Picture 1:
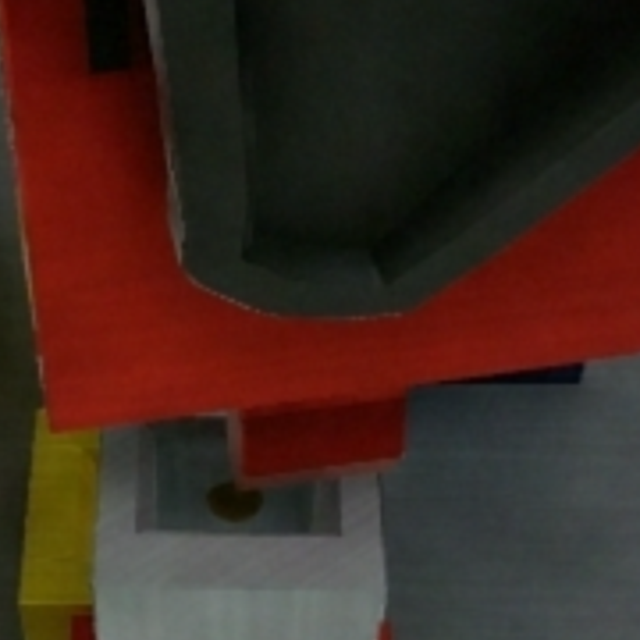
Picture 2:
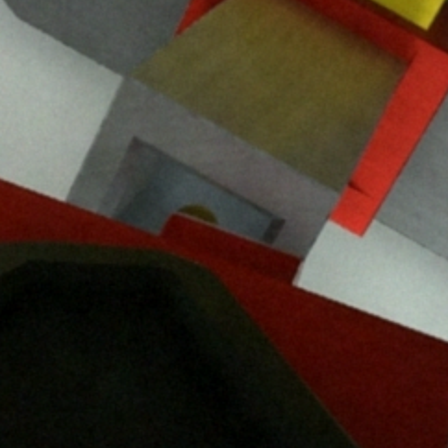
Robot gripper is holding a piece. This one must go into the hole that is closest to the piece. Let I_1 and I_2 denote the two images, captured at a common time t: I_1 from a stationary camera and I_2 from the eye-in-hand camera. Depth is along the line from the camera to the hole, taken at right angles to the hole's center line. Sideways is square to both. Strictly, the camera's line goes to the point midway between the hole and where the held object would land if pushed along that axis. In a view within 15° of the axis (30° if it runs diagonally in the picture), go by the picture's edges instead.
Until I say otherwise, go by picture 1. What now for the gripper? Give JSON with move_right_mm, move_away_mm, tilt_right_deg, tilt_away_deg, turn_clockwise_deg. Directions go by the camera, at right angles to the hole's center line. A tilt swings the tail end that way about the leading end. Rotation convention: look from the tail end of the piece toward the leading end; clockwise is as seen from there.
{"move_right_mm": -5.4, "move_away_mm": -1.2, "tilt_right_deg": 0, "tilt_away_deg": -1, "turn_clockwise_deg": 11}
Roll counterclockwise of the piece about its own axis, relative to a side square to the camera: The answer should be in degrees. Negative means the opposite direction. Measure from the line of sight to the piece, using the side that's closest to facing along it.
17
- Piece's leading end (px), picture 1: [309, 461]
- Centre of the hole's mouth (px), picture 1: [237, 474]
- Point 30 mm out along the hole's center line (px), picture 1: [248, 181]
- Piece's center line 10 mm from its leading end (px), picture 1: [318, 376]
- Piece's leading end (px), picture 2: [238, 253]
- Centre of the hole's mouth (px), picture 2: [183, 228]
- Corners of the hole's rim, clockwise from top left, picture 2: [137, 143], [277, 222], [228, 310], [93, 233]
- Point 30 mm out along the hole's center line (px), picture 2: [38, 410]
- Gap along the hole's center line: 1 mm
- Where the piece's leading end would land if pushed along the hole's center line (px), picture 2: [240, 250]
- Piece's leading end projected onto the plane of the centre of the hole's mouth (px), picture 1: [308, 466]
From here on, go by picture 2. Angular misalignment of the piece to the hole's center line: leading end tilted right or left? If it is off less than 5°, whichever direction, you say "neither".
neither
